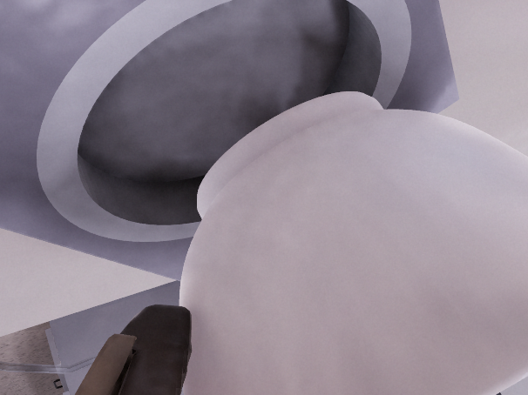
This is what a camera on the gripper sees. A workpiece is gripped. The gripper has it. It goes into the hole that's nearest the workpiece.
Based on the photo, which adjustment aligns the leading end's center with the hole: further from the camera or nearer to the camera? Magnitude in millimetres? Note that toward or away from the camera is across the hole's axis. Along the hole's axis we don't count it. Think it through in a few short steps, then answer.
Leading end at (287,158), hole at (239,130)
Gap along the axis ≈ 6.2 mm
Pushed straight in, it lands at (277,142)
Its miss has a component of 29.3 px further from the camera
Scale that way ≈ 2.0 px/mm
Offset = 29.3 / 2.0 = 14.6 mm
So: Nearer, 14.6 mm
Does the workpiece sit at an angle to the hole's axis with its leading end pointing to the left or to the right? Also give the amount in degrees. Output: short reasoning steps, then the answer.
Leading end at (287,158)
50 mm back along its center line: (383,318)
If it were straight, that would be at (380,316)
The difference has a component of 3.1 px to the right
At about 4.12 px/mm, that's 3.1 / 4.12 = 0.8 mm
Its tail end leans asin(0.8 / 50) = 1° that way, so its leading end points to the left
So: Left, 1°
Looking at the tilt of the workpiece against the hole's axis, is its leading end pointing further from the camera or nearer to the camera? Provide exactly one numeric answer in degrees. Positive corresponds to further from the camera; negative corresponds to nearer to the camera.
-9
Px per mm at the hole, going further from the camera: 2.2
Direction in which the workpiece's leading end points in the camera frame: [-0.47, -0.83, 0.31]
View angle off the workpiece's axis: 69°
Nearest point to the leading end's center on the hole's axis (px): (249,147)
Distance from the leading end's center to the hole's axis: 16.4 mm
